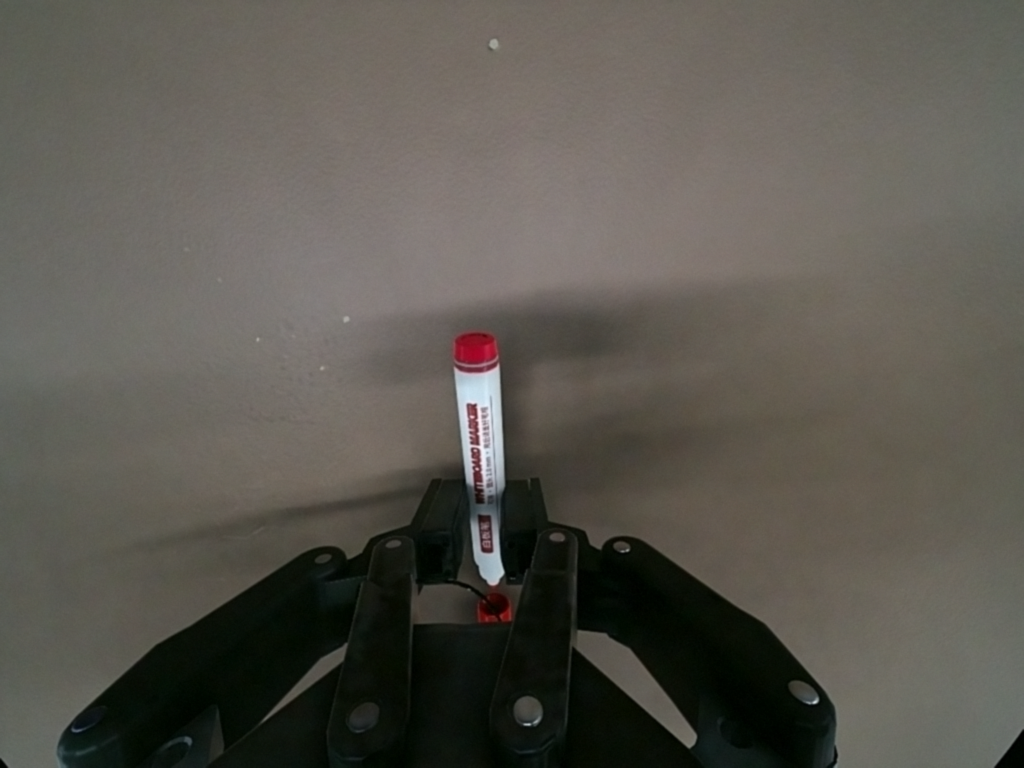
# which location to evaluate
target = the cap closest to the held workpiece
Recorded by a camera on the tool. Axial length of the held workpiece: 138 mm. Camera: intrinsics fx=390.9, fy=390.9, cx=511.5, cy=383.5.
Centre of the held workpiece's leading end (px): (493, 586)
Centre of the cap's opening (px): (494, 604)
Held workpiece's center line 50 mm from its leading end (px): (488, 517)
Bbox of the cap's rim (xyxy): [480, 594, 507, 614]
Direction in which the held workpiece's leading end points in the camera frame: [0.03, 0.88, 0.47]
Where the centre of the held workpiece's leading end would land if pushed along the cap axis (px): (494, 601)
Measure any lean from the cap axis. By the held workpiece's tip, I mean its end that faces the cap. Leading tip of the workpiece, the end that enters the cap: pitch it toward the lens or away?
Toward the lens
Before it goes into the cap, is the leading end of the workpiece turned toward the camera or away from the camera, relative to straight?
away
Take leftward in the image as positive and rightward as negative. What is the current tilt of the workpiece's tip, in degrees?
-2°
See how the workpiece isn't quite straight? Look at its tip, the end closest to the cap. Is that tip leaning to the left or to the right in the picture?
Right
